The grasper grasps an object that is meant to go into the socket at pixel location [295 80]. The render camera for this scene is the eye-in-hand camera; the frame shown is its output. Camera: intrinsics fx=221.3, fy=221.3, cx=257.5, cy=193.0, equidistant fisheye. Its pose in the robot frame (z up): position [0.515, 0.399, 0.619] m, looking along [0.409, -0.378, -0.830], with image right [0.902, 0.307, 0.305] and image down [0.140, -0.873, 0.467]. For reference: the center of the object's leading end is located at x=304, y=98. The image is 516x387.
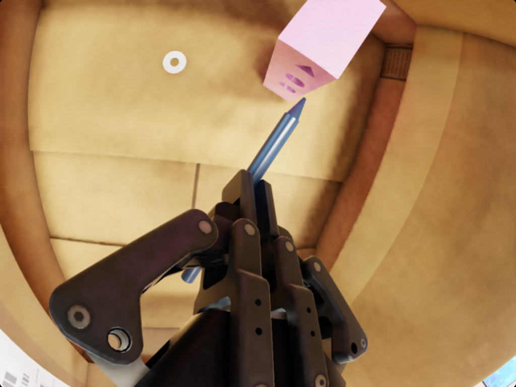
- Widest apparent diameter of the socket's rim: 24 px
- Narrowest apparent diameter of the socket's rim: 6 px
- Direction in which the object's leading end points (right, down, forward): [0.55, -0.82, -0.17]
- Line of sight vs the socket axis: 75.0°
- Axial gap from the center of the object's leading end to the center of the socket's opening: 2.4 mm
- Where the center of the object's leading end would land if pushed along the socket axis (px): x=307, y=94

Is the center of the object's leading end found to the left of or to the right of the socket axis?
Right

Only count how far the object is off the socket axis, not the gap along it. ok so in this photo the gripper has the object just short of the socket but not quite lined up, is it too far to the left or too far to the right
too far to the right

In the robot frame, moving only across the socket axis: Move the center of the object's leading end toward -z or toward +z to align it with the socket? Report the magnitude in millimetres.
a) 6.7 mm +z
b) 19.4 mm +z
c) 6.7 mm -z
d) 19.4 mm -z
a

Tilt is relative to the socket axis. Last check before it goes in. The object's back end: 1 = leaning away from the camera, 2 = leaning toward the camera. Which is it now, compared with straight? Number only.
2

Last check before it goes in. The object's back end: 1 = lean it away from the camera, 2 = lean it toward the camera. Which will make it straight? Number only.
1

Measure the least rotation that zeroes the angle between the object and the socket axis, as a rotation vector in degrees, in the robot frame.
[4, -1, 2]

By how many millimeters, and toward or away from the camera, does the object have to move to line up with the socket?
12.1 mm toward the camera.

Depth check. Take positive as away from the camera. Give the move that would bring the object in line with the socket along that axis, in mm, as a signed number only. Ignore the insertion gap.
-12.1

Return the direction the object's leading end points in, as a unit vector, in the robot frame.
[0.31, 0.95, -0.08]

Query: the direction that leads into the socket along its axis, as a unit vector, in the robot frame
[0.27, 0.96, 0.00]
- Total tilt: 5.0°
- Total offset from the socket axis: 15.6 mm
